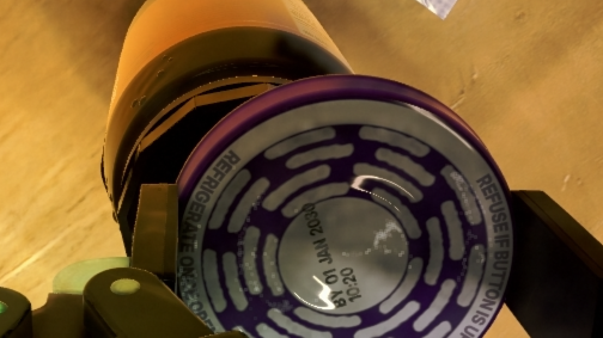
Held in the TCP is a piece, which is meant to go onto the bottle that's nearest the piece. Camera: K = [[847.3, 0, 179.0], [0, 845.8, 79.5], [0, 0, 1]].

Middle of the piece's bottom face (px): (335, 236)
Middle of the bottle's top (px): (256, 224)
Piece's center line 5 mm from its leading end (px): (339, 248)
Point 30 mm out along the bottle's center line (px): (273, 299)
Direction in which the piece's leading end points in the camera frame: [0.00, -0.28, 0.96]
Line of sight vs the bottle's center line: 27°
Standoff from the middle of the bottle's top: 16.1 mm
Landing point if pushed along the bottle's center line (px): (321, 201)
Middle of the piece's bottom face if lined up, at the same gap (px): (265, 261)
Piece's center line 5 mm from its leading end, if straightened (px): (340, 249)
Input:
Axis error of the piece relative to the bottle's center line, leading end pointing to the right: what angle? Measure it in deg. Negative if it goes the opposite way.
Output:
1
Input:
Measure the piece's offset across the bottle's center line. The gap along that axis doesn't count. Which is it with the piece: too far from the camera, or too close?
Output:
Too close to the camera, 1.0 mm.
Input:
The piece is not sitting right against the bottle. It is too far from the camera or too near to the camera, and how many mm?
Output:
Too near to the camera, by 1.0 mm.
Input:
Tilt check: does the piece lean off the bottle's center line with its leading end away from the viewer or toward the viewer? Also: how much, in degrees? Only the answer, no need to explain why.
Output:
1° away
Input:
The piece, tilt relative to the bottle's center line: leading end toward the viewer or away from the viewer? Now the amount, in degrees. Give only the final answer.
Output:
1° away
